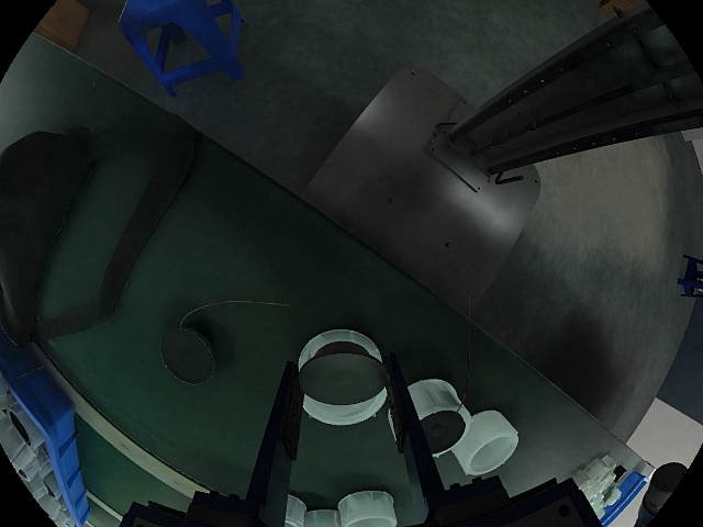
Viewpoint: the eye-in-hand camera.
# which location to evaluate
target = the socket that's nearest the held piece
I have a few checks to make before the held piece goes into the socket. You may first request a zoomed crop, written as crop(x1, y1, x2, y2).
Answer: crop(240, 220, 490, 470)
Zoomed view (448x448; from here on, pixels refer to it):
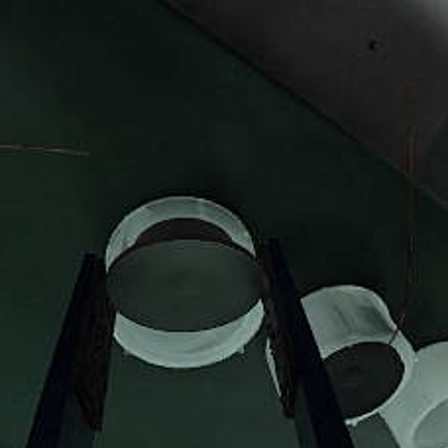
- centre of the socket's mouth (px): [185, 309]
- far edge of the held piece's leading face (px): [187, 276]
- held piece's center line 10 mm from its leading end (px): [184, 269]
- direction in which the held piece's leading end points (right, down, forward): [-0.06, -0.48, 0.88]
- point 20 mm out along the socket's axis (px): [188, 341]
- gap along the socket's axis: 5.2 mm
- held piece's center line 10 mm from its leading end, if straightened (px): [184, 261]
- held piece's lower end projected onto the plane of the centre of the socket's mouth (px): [182, 240]
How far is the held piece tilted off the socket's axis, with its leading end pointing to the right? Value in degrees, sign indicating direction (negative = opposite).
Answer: 3
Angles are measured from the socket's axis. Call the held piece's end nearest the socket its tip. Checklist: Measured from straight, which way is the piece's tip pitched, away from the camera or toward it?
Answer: The tip is pitched 21° toward the camera.
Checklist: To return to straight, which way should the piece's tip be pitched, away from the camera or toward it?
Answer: The tip should be pitched 21° away from the camera.
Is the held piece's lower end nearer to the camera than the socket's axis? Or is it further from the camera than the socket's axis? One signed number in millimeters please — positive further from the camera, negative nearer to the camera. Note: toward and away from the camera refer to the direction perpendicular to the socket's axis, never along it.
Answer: -30.3
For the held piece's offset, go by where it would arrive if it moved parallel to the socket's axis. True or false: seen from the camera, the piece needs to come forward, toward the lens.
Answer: False
